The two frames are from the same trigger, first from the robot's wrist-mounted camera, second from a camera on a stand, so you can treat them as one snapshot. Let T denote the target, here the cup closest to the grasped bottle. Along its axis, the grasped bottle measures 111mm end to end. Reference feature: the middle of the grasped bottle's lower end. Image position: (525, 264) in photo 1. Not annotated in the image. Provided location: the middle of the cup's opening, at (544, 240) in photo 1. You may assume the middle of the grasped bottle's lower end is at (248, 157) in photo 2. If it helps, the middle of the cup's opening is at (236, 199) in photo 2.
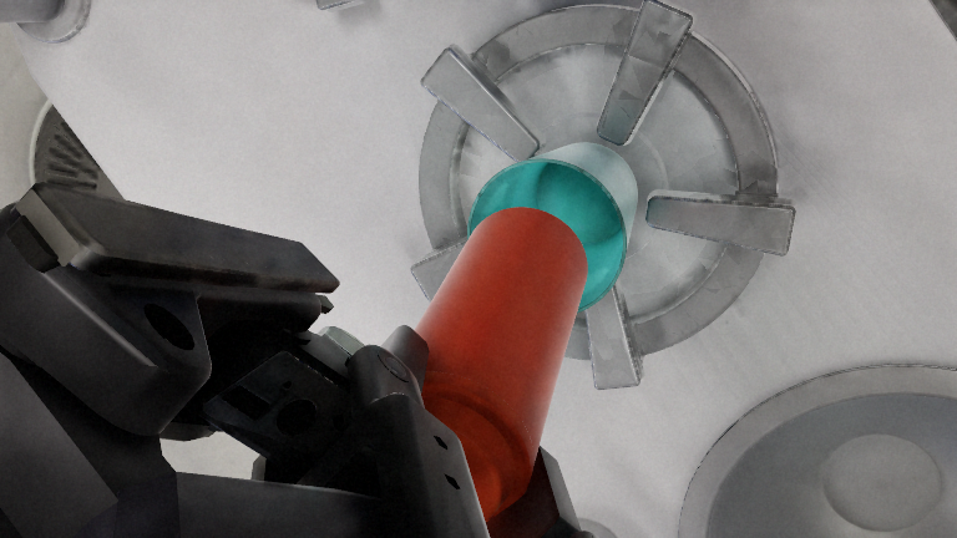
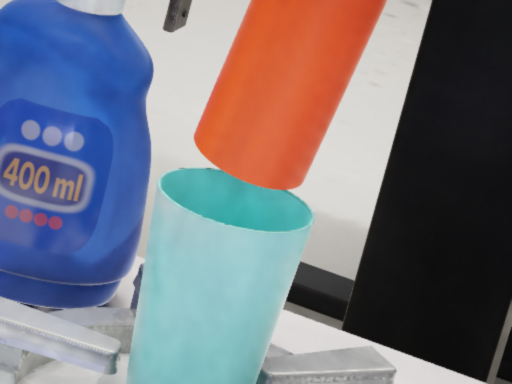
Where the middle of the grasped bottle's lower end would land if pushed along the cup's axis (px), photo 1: (538, 250)
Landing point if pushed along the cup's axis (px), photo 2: (237, 203)
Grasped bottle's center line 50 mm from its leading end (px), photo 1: (484, 361)

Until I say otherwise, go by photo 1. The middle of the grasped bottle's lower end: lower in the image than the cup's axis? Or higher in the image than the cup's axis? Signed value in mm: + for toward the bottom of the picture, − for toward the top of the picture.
3.3

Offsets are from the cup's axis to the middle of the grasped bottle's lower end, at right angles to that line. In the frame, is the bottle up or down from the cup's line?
It's down from the line in the frame.
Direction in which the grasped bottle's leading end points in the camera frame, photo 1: [0.24, -0.45, 0.86]
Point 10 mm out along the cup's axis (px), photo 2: (244, 167)

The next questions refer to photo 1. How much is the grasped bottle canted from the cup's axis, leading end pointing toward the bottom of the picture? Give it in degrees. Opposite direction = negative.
-10
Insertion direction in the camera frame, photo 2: [-0.24, 0.91, 0.33]

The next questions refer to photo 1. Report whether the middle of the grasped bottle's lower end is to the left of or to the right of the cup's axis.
Left

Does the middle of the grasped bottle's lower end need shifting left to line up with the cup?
No
